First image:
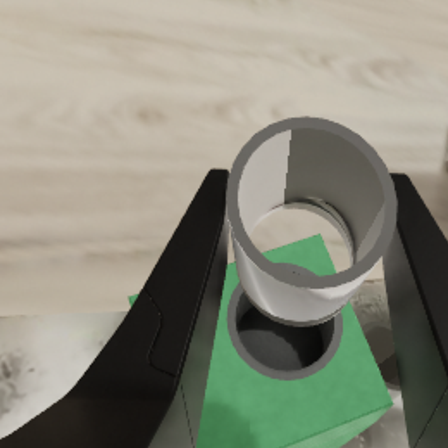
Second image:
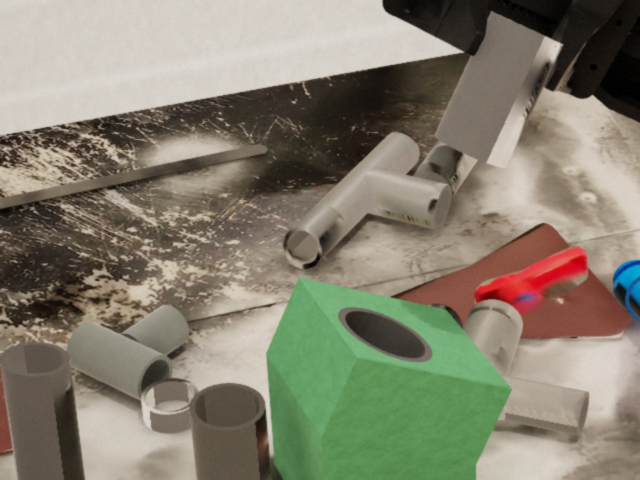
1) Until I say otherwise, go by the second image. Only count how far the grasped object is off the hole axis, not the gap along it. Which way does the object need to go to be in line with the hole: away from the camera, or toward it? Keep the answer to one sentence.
It needs to go toward the camera.
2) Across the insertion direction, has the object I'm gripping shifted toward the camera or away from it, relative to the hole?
It has shifted away from the camera.
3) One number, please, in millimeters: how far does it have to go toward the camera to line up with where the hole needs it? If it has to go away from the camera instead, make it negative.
+11.1 mm
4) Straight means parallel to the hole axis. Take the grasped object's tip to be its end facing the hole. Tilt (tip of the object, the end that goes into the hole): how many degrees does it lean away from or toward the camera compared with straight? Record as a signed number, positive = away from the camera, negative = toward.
-9.8°
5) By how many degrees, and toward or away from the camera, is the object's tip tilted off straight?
9.8 degrees, toward the camera.
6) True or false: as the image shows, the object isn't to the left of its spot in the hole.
True
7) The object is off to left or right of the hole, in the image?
Right
